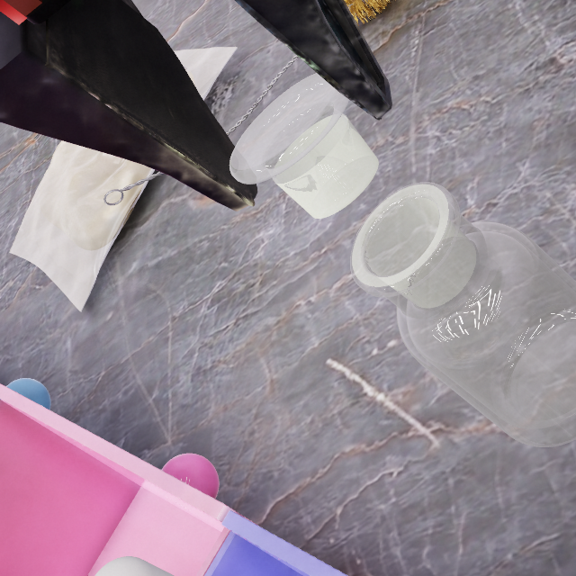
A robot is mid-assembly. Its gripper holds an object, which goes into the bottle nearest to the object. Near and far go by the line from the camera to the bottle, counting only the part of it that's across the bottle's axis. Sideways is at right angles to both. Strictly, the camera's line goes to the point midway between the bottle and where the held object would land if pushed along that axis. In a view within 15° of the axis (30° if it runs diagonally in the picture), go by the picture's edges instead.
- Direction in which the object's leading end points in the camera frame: [0.64, 0.66, 0.39]
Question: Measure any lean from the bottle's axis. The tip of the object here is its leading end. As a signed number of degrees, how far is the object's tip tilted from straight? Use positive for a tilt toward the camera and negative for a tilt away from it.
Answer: +12°
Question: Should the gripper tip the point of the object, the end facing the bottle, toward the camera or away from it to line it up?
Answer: Away from it
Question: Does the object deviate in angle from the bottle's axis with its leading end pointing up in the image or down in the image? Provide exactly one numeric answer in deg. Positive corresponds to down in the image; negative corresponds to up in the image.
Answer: +6
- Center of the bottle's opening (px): [399, 234]
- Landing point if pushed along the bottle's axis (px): [393, 229]
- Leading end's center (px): [344, 186]
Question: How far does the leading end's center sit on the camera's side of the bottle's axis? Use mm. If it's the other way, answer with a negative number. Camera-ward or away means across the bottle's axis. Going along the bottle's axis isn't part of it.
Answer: -3.5
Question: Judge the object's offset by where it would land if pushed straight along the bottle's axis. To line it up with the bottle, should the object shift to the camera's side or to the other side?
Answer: the camera's side
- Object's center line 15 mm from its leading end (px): [307, 145]
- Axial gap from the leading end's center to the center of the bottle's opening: 20.8 mm
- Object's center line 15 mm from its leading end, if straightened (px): [306, 153]
